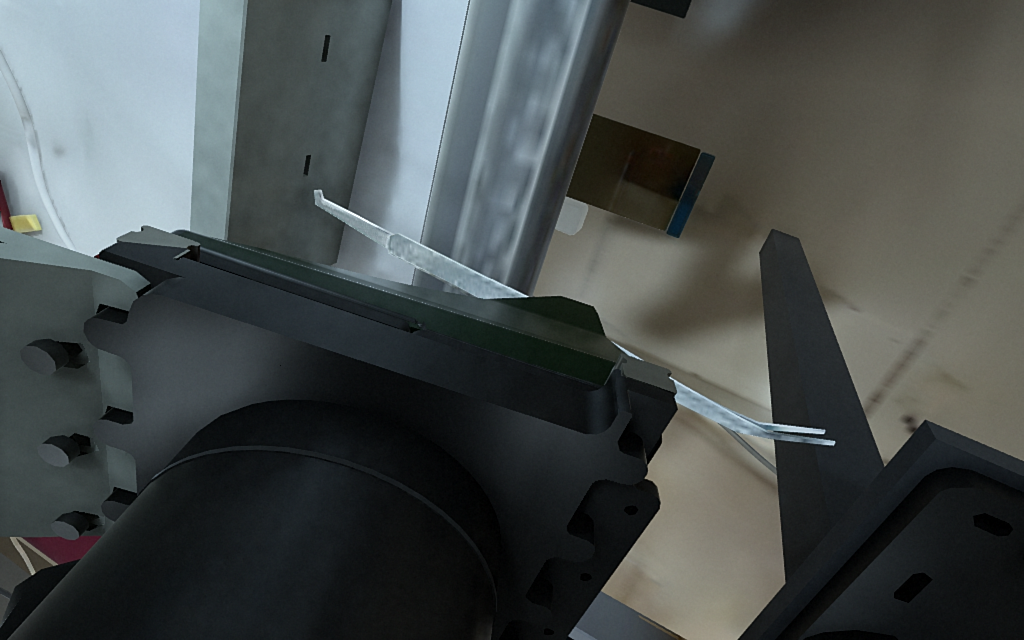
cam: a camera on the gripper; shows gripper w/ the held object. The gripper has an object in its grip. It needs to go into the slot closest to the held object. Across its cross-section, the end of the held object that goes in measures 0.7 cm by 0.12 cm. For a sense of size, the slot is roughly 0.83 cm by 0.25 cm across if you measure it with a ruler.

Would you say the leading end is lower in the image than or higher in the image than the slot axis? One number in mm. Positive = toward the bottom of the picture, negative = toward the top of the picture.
+8.3

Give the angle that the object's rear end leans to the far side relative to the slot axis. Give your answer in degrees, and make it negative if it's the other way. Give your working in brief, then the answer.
Leading end at [314, 195]
50 mm back along its center line: [425, 253]
If it were straight, that would be at [422, 257]
The difference has a component of 0.5 px to the far side
At about 1.05 px/mm, that's 0.5 / 1.05 = 0.5 mm
Its rear end leans asin(0.5 / 50) = 1° that way, so its leading end points to the near side
Answer: +1

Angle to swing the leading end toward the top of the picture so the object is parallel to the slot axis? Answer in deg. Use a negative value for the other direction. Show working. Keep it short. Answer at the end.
Leading end at [314, 195]
50 mm back along its center line: [425, 253]
If it were straight, that would be at [422, 257]
The difference has a component of 4.4 px toward the top of the picture
At about 2.76 px/mm, that's 4.4 / 2.76 = 1.6 mm
Its rear end leans asin(1.6 / 50) = 2° that way, so its leading end points toward the bottom of the picture
Answer: +2

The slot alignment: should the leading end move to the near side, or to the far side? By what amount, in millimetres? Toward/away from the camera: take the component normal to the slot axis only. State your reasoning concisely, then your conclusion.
Leading end at [314, 195], slot at [307, 165]
Gap along the axis ≈ 2.3 mm
Pushed straight in, it lands at [309, 192]
Its miss has a component of 14.8 px to the far side
Scale that way ≈ 1.72 px/mm
Offset = 14.8 / 1.72 = 8.6 mm
Answer: Near side, 8.6 mm

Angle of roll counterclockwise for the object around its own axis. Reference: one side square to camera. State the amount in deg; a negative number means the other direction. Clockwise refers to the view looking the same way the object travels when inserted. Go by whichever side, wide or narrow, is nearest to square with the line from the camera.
+28

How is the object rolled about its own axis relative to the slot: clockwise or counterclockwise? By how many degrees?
0 degrees

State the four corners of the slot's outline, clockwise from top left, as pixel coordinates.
[306, 155], [311, 154], [307, 176], [302, 176]

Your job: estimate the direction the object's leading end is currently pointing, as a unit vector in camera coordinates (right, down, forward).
[-0.87, -0.46, 0.17]

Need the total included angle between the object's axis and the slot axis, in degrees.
2 degrees
